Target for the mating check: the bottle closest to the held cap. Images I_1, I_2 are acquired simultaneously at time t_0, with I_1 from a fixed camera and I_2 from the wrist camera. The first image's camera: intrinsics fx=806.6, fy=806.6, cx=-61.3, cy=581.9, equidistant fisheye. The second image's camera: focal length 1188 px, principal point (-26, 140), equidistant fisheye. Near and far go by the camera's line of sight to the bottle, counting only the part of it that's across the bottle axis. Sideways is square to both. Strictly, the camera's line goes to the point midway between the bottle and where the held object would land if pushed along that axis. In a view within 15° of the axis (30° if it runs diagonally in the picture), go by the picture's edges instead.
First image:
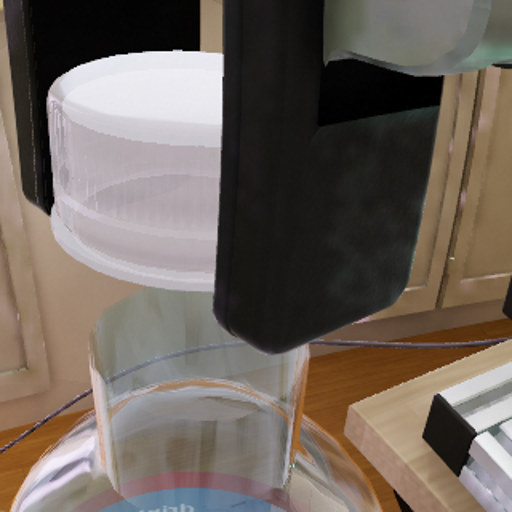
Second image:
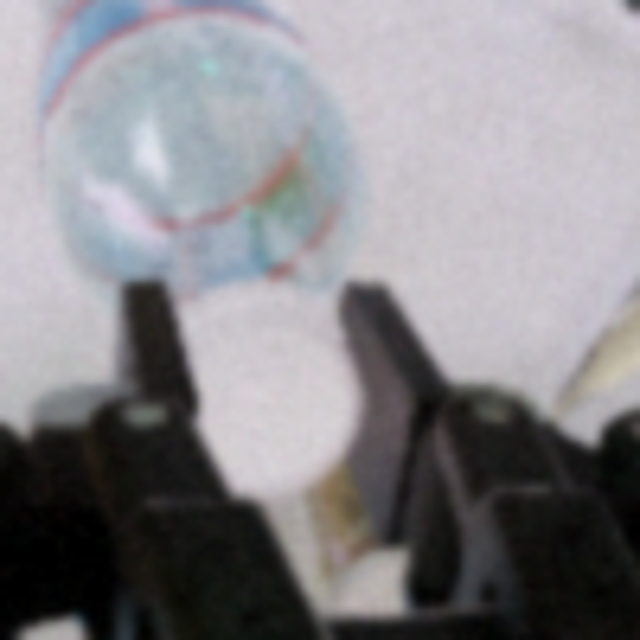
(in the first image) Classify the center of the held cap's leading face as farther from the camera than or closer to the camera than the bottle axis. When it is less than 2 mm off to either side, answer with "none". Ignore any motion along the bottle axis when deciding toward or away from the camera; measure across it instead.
farther
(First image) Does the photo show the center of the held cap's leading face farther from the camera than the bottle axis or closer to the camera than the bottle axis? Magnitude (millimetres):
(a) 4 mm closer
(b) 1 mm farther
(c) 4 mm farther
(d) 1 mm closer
c
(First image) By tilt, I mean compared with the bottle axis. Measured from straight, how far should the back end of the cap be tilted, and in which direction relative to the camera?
4.8°, toward the camera
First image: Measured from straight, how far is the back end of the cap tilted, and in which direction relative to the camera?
4.8°, away from the camera
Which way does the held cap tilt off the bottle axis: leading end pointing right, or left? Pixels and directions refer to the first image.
left
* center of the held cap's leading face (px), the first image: (190, 220)
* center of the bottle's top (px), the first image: (197, 342)
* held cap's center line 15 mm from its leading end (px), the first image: (189, 82)
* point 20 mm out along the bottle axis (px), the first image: (191, 182)
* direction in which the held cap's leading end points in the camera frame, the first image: [0.16, 0.61, 0.77]
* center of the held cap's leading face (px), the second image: (250, 367)
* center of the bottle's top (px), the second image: (252, 329)
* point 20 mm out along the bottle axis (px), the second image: (276, 405)
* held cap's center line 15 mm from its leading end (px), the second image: (267, 422)
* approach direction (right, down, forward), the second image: [0.03, -0.40, 0.92]
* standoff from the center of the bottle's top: 14 mm
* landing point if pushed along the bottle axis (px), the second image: (235, 318)
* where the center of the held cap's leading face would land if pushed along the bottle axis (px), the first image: (194, 322)
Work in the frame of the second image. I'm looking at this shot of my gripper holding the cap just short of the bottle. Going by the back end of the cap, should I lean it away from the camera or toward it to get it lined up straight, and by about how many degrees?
Away from the camera, 5.8°
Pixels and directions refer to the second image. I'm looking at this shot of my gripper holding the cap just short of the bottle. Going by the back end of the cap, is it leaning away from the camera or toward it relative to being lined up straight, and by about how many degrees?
Toward the camera, 5.8°
